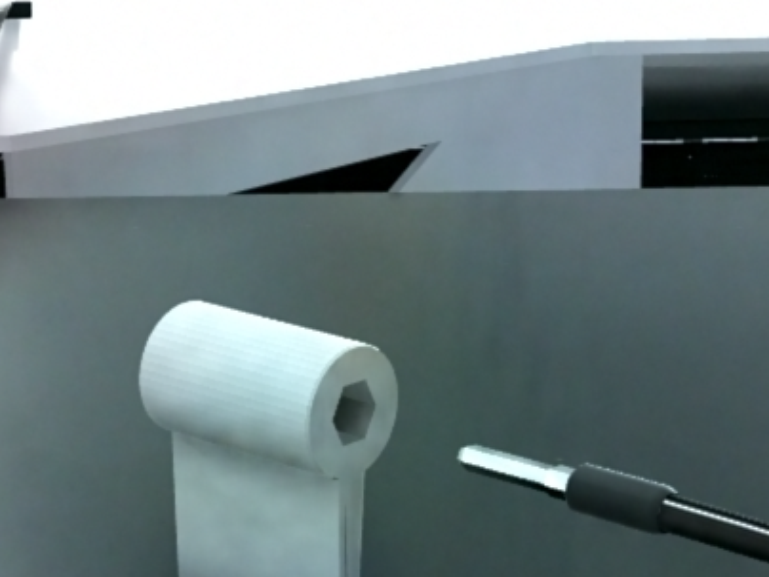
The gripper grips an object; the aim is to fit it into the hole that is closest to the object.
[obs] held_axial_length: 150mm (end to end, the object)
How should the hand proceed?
It's lined up and straight, so guide it straight in.
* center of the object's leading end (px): [463, 455]
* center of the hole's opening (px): [354, 412]
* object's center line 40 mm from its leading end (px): [692, 520]
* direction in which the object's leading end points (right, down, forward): [-0.77, -0.21, 0.60]
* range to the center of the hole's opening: 43.1 cm
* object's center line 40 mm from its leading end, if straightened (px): [692, 519]
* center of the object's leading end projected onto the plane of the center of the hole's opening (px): [351, 424]
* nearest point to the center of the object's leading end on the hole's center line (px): [466, 443]
